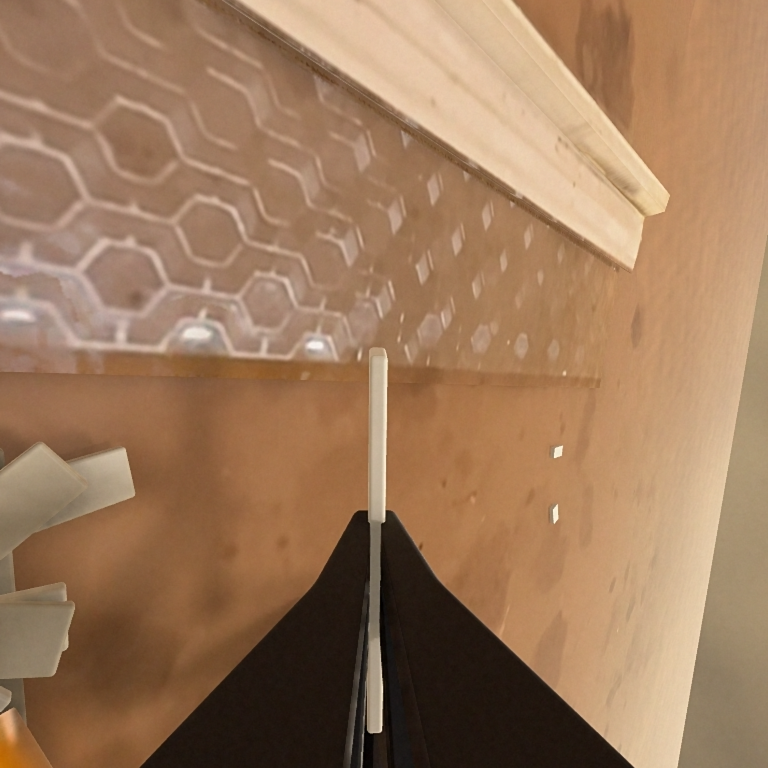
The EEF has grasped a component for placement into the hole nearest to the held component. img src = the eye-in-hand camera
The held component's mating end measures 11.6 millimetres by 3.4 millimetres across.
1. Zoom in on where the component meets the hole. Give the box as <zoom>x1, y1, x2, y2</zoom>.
<zoom>270, 508, 530, 768</zoom>
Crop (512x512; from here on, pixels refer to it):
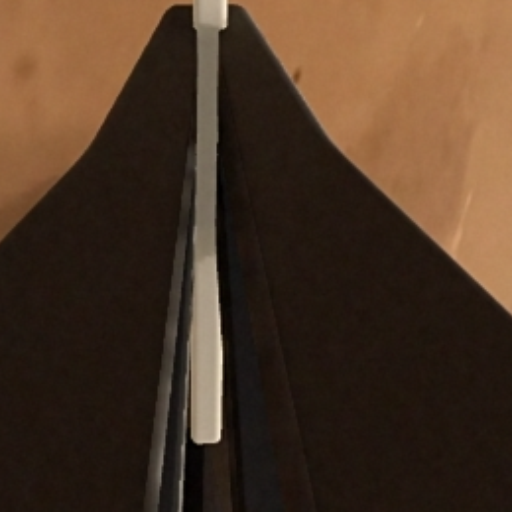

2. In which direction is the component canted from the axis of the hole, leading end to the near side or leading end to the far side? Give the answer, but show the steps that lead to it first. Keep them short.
If it were straight, the component would be seen about 46° from end-on
It's seen about 44° from end-on
Its tail end leans 46 - 44 = 2° to the near side, so its leading end points to the far side
=> far side

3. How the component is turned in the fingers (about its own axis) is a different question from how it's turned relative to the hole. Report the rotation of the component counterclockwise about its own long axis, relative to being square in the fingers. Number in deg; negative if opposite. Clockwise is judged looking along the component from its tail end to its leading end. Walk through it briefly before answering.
Across its leading end, its midline runs from (190, 403) to (219, 402)
Square in the fingers, that would run from (190, 403) to (219, 402)
So it's rolled about 0°
=> 0

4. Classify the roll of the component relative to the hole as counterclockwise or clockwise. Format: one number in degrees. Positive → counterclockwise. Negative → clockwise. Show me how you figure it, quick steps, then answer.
Across its leading end, its midline runs from (190, 403) to (219, 402)
Matched to the hole, that would run from (191, 405) to (219, 400)
So it's rolled about 10° clockwise
=> -10

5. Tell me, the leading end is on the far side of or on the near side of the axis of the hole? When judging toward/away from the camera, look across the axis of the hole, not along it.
far side

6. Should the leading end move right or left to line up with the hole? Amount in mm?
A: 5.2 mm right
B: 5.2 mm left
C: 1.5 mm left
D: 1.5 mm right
C

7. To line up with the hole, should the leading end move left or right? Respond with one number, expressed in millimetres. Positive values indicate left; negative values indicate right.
1.5

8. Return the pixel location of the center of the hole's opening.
(190, 478)

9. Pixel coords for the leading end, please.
(205, 402)

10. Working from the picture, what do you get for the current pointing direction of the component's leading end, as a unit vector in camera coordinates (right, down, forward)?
[-0.01, 0.98, 0.22]

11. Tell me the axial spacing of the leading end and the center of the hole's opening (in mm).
7.6 mm

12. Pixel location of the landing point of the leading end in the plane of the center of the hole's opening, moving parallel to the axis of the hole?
(204, 457)

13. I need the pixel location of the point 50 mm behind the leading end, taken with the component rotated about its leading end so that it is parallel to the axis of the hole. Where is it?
(213, 10)

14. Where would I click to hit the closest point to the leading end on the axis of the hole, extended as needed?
(191, 423)
